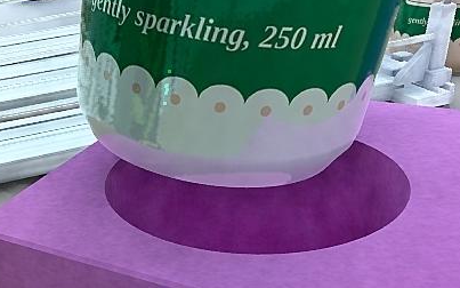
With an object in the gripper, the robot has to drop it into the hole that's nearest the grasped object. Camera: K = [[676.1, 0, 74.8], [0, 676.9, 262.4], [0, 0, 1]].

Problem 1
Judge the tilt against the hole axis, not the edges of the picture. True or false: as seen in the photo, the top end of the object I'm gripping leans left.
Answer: False
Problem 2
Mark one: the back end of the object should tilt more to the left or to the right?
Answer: left
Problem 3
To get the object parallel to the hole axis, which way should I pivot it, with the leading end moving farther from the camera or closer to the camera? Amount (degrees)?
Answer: 1.1 deg closer
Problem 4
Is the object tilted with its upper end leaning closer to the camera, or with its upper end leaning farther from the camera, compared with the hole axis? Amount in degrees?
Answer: 1.1 deg closer
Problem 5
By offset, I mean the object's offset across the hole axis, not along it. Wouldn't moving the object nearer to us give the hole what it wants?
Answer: Yes
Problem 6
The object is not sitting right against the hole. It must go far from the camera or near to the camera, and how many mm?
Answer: Near to the camera, by 6 mm.
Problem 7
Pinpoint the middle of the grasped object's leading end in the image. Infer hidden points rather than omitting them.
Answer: (209, 132)
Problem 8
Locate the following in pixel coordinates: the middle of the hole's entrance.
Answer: (249, 177)
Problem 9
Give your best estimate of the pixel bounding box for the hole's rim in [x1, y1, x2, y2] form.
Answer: [104, 124, 410, 254]
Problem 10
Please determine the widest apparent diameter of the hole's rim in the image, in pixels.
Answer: 306
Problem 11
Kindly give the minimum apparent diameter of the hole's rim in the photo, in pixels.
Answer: 130
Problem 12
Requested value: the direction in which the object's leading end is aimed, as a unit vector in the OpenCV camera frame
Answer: [-0.06, 0.82, 0.57]
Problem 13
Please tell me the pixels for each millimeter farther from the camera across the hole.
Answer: 2.3
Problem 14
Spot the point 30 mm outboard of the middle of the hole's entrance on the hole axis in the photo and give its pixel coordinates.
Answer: (257, 12)
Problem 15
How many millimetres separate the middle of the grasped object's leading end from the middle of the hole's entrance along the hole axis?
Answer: 7 mm
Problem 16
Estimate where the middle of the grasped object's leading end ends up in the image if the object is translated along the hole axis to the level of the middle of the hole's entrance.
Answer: (208, 164)
